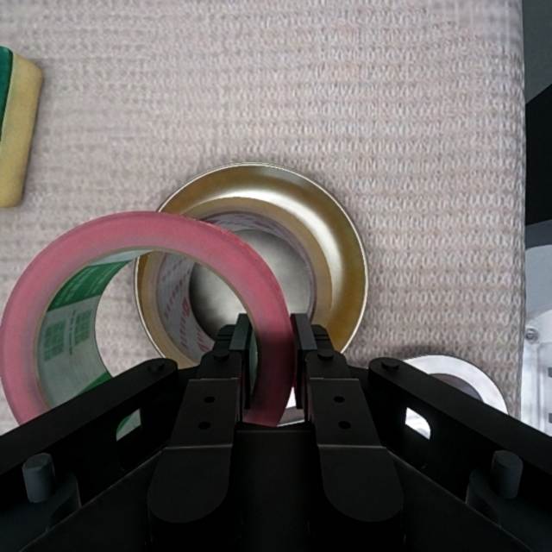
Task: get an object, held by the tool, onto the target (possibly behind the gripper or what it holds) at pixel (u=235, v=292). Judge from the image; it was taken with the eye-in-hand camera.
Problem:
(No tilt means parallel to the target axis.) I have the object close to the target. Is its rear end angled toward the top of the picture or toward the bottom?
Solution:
Bottom
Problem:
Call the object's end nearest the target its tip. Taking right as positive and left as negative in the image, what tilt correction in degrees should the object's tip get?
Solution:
4°
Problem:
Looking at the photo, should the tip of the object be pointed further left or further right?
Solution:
It should be pointed further right.
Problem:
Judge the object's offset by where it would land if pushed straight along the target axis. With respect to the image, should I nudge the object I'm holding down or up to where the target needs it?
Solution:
up
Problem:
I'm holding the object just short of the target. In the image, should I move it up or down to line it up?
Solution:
up
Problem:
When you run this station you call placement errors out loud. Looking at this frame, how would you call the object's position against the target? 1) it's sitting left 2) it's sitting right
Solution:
1
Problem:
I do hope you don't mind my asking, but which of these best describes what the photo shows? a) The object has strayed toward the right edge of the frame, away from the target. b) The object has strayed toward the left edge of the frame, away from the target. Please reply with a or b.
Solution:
b
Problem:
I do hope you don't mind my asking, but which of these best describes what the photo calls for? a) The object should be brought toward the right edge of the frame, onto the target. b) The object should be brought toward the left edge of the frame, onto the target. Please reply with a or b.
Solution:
a
